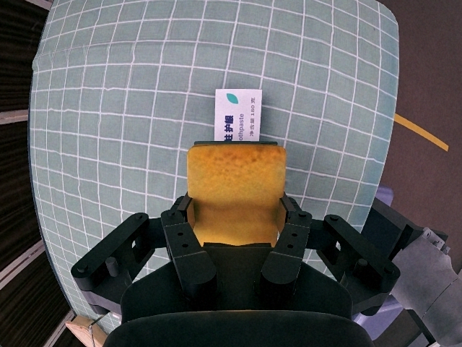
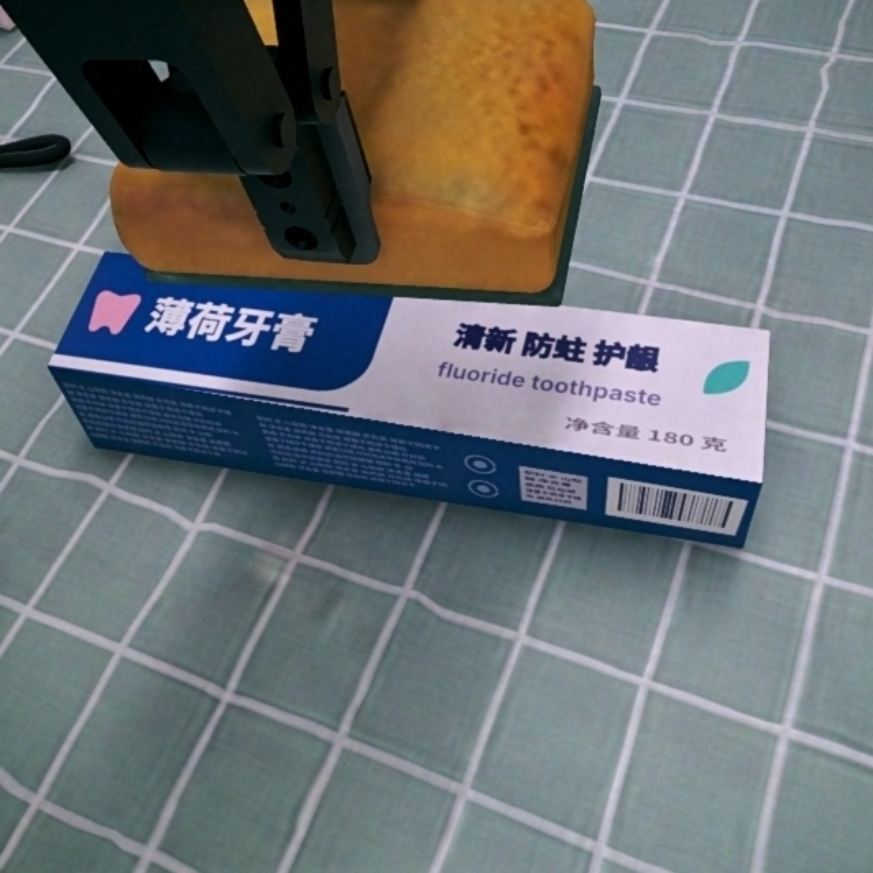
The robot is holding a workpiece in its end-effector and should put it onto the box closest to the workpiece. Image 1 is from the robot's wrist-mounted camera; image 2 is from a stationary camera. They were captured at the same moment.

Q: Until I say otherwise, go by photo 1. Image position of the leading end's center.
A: (235, 198)

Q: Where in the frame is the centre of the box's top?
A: (235, 184)

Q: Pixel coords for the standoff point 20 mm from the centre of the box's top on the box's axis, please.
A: (235, 190)

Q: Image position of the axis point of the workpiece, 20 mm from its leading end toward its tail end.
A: (235, 208)

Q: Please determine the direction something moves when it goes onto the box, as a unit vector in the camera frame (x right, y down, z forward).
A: [0.02, -0.26, 0.97]

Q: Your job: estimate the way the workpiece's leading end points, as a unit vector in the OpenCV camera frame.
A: [0.02, -0.30, 0.95]

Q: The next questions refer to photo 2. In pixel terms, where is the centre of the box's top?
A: (387, 350)

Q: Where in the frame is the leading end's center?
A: (378, 189)

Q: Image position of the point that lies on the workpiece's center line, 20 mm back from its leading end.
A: (357, 122)

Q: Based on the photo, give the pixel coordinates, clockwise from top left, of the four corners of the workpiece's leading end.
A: (236, 97), (602, 95), (563, 309), (147, 285)

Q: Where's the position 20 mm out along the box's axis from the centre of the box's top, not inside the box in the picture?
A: (374, 309)

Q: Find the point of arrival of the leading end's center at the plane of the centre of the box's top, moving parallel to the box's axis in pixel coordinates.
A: (419, 355)

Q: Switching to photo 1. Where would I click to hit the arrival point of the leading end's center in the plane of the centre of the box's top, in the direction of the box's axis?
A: (235, 176)

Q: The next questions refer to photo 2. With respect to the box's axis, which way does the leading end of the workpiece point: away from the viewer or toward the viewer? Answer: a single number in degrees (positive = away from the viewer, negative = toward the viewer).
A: -1

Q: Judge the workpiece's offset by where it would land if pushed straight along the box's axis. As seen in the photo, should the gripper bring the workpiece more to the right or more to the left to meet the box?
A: It should bring it more to the left.

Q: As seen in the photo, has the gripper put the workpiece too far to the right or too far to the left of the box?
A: It has put it too far to the right.

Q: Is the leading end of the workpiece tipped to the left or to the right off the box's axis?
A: right

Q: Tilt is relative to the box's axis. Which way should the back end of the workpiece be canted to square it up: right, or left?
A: It should be canted right.

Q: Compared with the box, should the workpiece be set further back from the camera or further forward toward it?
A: Further back
